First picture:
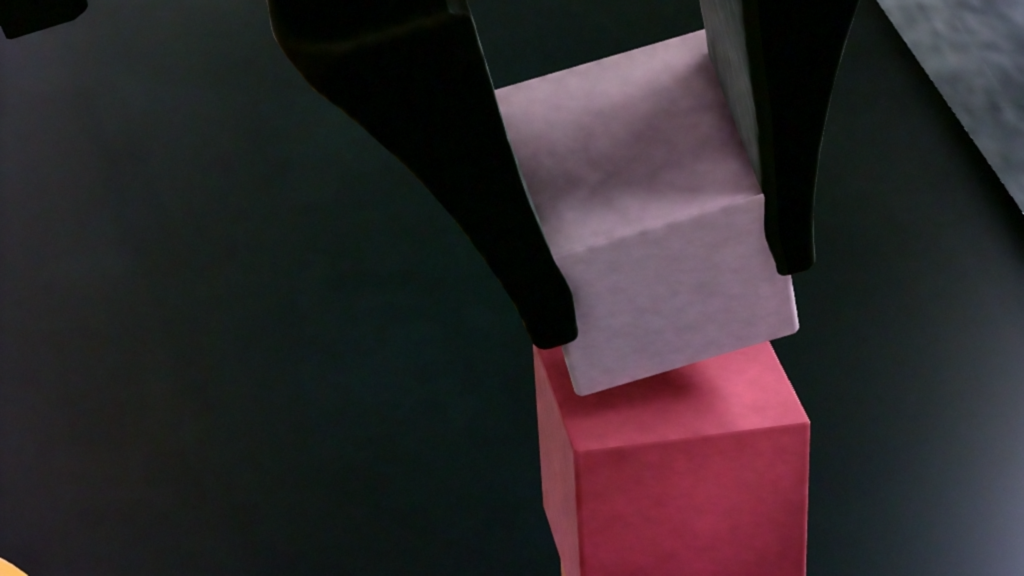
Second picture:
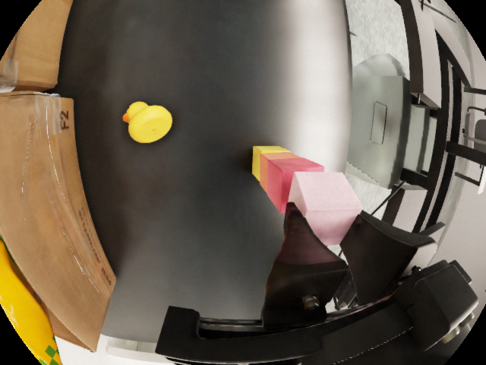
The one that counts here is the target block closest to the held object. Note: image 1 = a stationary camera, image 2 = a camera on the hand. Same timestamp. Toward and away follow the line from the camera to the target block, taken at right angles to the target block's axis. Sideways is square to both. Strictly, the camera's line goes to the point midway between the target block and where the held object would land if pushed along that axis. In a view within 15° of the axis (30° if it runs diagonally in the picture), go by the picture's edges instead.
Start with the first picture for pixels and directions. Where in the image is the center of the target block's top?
(666, 372)
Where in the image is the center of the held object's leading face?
(659, 281)
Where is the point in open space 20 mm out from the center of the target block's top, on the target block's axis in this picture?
(665, 262)
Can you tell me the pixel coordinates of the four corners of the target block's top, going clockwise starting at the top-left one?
(529, 328), (750, 300), (813, 420), (571, 453)
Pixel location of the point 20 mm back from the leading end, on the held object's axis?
(640, 197)
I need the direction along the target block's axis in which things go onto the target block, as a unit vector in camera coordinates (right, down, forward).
[0.04, 0.86, 0.51]
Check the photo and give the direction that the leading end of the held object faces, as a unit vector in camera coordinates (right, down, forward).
[0.20, 0.61, 0.76]
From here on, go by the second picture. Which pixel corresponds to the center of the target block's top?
(303, 190)
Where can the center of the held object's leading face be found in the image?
(313, 191)
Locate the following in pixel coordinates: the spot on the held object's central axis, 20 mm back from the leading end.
(321, 213)
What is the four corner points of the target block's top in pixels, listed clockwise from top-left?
(282, 169), (325, 166), (320, 207), (279, 214)
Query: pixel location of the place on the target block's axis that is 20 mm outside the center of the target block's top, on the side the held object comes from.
(316, 201)
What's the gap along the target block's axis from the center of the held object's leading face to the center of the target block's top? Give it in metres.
0.0142 m
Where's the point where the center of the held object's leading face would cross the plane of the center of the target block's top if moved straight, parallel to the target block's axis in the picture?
(304, 184)
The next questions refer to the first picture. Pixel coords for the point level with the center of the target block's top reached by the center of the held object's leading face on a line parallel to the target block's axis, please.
(660, 358)
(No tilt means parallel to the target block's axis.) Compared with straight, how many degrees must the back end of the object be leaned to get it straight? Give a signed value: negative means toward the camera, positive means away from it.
+20°
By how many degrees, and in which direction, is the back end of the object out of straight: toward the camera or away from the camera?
20°, toward the camera
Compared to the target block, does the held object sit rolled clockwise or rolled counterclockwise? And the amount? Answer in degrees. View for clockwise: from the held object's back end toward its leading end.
0°
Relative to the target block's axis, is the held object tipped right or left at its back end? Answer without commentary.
left
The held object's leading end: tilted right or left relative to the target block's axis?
right
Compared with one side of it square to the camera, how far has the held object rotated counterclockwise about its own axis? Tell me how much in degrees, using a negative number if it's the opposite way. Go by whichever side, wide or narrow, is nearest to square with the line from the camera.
5
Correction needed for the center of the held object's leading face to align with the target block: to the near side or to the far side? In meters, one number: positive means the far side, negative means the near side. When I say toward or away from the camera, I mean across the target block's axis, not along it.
-0.0042
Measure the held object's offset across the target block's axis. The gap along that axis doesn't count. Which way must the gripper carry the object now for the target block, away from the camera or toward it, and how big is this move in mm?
Toward the camera, 4.2 mm.
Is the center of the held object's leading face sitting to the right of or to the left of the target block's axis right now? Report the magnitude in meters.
0.0008 m left
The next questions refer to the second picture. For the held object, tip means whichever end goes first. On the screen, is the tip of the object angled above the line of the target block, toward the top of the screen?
Yes
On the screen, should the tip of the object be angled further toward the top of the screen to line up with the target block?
No
